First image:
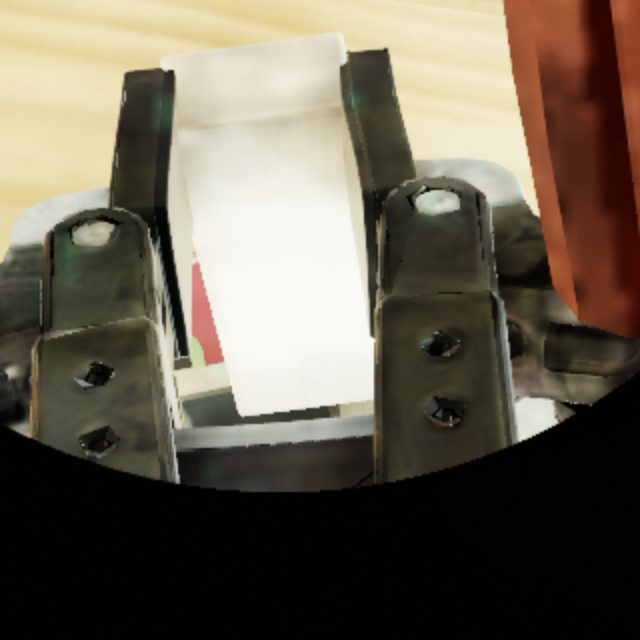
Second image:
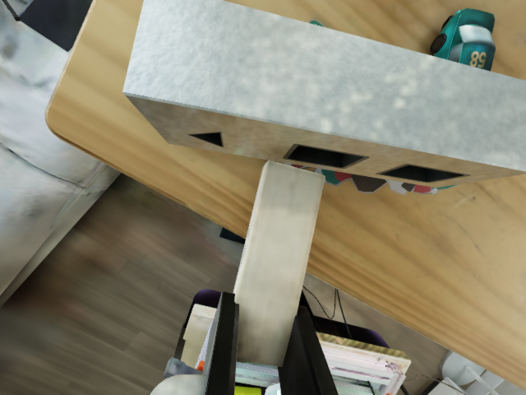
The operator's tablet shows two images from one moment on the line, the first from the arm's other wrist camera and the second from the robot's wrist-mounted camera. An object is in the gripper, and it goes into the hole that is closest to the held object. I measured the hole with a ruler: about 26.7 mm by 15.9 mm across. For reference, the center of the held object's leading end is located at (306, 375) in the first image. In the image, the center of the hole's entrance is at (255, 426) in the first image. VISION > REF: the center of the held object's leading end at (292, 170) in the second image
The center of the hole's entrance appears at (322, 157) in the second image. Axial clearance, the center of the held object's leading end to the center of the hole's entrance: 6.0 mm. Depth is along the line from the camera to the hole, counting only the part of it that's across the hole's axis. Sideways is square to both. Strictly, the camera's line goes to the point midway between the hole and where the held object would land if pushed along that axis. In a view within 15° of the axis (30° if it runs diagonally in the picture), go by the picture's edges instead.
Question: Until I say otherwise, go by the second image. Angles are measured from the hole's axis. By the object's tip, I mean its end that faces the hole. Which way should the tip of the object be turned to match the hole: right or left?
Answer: Left

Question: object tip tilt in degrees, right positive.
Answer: 6.5

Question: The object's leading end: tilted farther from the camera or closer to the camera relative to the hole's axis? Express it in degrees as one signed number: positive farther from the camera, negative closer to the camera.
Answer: -1.0

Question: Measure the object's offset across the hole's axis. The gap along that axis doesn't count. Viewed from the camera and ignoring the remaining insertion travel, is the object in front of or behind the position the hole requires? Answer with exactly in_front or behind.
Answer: behind

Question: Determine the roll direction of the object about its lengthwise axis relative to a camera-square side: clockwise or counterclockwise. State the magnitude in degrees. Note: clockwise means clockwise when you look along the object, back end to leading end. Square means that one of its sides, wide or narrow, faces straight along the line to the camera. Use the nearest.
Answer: clockwise, 14.7 degrees

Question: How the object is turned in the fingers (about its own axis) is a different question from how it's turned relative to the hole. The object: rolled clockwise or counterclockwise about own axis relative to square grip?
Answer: counterclockwise

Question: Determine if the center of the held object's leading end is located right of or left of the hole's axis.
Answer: left

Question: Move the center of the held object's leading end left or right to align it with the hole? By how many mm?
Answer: right, 12 mm
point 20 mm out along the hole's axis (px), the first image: (229, 376)
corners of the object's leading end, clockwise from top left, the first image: (233, 351), (371, 333), (381, 400), (239, 418)
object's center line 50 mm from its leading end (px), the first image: (275, 198)
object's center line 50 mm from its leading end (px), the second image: (266, 287)
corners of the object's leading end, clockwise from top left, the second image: (268, 159), (326, 175), (312, 179), (262, 166)
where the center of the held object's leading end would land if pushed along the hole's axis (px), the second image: (294, 157)
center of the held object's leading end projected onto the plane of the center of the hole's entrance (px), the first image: (312, 390)

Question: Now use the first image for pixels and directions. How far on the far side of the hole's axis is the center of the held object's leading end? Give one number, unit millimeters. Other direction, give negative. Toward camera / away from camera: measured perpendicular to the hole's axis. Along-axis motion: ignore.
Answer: 2

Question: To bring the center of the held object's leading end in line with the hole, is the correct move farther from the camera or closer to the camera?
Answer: closer
